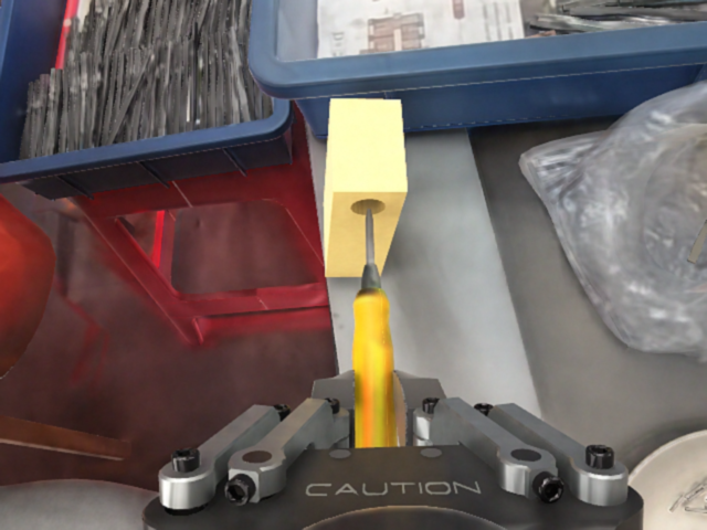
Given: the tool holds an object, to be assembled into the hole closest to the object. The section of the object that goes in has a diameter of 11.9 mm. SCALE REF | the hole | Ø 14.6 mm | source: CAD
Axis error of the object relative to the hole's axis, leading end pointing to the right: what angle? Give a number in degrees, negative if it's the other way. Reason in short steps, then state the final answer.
Leading end at (368, 209)
50 mm back along its center line: (372, 322)
If it were straight, that would be at (374, 325)
The difference has a component of 2.6 px to the left
At about 2.61 px/mm, that's 2.6 / 2.61 = 1.0 mm
Its tail end leans asin(1.0 / 50) = 1° that way, so its leading end points to the right
Answer: 1
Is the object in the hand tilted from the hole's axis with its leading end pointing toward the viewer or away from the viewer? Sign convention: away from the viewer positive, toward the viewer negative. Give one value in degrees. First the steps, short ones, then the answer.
Leading end at (368, 209)
50 mm back along its center line: (372, 322)
If it were straight, that would be at (374, 325)
The difference has a component of 2.9 px toward the viewer
At about 0.74 px/mm, that's 2.9 / 0.74 = 3.9 mm
Its tail end leans asin(3.9 / 50) = 4° that way, so its leading end points away from the viewer
Answer: 4
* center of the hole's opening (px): (368, 207)
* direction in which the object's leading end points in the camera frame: [-0.01, -0.90, 0.44]
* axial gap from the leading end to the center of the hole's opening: 1.4 mm
